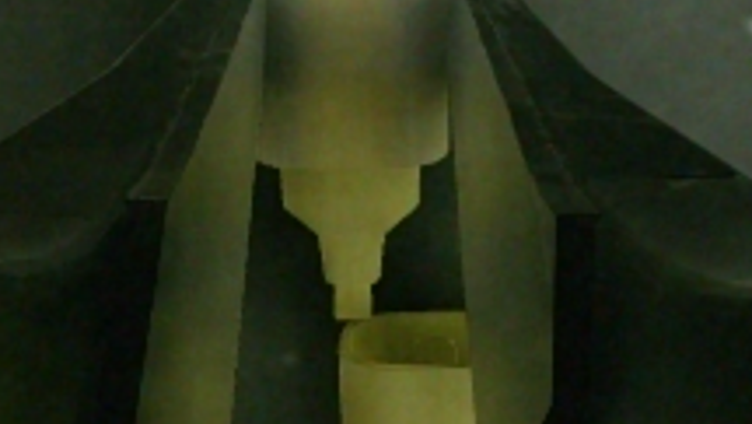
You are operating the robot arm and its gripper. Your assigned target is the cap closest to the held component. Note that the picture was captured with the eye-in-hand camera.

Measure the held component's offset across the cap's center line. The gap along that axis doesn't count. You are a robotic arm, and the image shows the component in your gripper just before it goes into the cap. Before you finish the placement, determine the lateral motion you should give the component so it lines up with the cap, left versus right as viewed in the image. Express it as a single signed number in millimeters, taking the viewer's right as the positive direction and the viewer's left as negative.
+10.1 mm
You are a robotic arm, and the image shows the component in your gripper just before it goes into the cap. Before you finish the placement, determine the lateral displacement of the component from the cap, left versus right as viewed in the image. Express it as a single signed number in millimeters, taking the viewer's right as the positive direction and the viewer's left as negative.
-10.1 mm
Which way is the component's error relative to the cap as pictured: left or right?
Left
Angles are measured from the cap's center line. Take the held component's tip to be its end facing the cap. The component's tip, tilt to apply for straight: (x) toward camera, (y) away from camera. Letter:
x
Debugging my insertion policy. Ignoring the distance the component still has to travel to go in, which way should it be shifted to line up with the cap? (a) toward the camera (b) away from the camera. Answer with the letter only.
a
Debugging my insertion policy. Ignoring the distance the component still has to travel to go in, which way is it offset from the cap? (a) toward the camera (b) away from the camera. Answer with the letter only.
b
